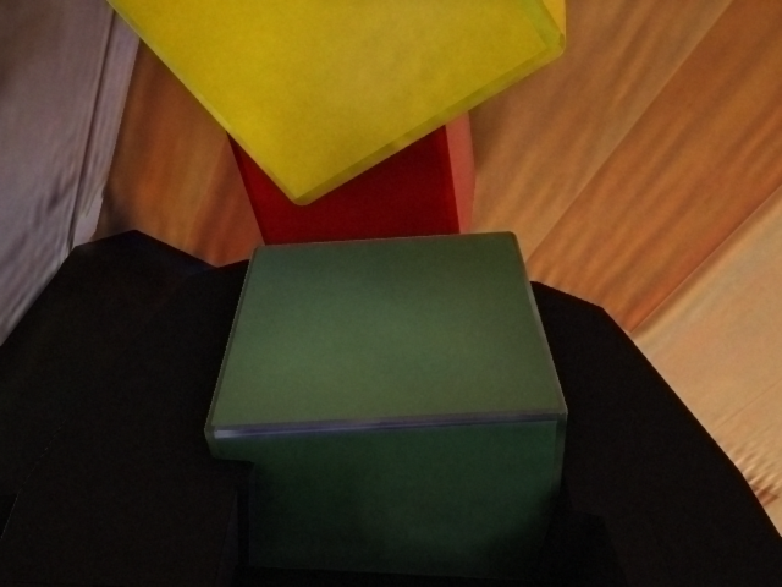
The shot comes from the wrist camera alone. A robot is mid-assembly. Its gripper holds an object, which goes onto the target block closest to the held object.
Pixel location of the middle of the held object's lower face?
(392, 339)

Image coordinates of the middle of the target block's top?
(349, 210)

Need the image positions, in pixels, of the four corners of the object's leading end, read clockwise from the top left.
(251, 243), (517, 228), (509, 419), (289, 430)

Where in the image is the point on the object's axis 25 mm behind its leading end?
(394, 507)

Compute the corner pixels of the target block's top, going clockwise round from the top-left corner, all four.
(220, 126), (441, 106), (465, 285), (277, 292)

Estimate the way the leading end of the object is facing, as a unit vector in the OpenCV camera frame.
[-0.01, -0.58, 0.81]

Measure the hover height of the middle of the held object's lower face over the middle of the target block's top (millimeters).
22.6 mm

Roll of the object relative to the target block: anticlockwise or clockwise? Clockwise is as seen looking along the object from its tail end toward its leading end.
clockwise

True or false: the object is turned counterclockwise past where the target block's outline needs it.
False

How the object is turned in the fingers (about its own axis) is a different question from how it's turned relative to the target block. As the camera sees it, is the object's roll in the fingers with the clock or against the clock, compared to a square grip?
against the clock

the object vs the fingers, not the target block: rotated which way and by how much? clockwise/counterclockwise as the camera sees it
counterclockwise, 10°

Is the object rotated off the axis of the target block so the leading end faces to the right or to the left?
left

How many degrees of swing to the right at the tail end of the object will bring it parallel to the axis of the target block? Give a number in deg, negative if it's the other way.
-7

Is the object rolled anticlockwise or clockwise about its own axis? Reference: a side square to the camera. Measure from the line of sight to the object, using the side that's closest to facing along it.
anticlockwise

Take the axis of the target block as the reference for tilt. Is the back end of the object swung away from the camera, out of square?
No

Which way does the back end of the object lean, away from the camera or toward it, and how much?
Toward the camera, 7 degrees.

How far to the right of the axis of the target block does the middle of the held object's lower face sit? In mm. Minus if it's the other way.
+9.7
